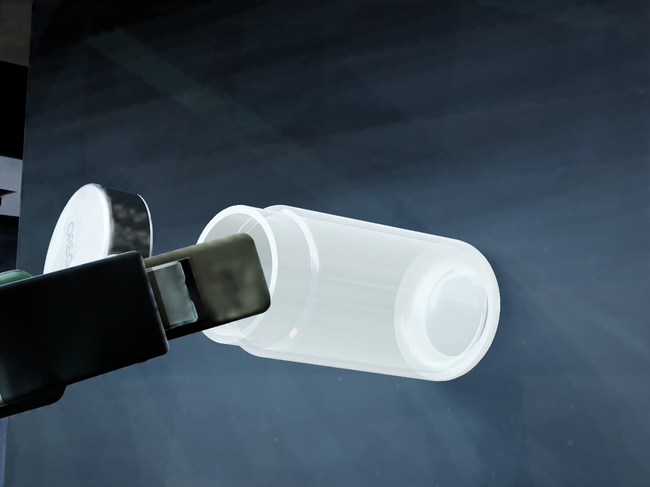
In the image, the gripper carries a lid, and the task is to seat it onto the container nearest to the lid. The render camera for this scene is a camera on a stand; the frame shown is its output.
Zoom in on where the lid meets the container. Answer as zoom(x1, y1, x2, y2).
zoom(50, 140, 360, 450)
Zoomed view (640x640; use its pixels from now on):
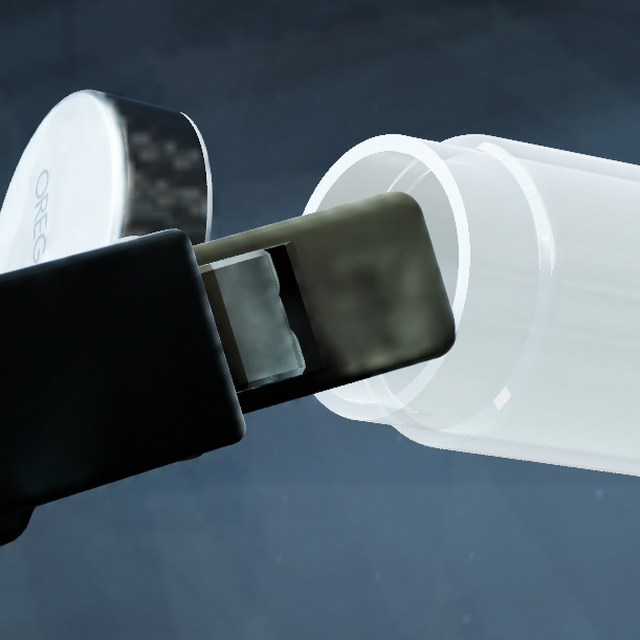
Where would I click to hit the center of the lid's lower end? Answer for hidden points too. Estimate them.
(141, 273)
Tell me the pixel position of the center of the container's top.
(374, 277)
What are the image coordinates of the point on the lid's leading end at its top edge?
(176, 110)
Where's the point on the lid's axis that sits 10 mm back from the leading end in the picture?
(71, 257)
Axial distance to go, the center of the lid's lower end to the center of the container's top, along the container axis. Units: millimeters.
25.7 mm
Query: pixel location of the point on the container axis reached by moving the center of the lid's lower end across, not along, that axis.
(222, 252)
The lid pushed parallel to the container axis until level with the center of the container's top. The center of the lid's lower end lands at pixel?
(292, 296)
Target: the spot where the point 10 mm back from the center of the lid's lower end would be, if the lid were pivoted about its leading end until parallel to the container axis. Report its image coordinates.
(79, 263)
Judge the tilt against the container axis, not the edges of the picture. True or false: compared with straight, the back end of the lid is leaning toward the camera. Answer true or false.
false
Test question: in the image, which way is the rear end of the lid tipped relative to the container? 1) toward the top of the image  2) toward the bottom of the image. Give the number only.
1
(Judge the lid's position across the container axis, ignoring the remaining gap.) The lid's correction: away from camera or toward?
Toward the camera.
